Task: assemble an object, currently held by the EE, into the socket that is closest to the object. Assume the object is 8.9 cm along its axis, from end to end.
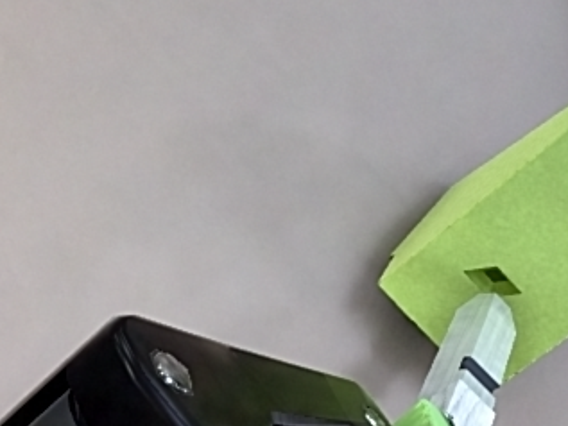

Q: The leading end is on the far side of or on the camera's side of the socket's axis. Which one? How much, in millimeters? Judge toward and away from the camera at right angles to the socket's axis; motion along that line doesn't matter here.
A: 2.7 mm to the far side
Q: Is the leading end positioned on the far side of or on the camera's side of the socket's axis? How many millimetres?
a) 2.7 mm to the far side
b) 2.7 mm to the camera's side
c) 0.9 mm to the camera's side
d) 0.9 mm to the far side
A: a
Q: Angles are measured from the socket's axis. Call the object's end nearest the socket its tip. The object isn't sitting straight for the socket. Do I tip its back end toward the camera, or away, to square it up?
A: Toward
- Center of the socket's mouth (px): [492, 282]
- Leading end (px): [494, 301]
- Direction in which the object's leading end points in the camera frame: [0.19, -0.22, 0.96]
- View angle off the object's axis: 29°
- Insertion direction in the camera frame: [0.16, -0.18, 0.97]
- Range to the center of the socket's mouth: 26.8 cm
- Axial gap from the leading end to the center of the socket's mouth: 5.7 mm
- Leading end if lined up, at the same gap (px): [489, 290]
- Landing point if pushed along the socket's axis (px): [497, 292]
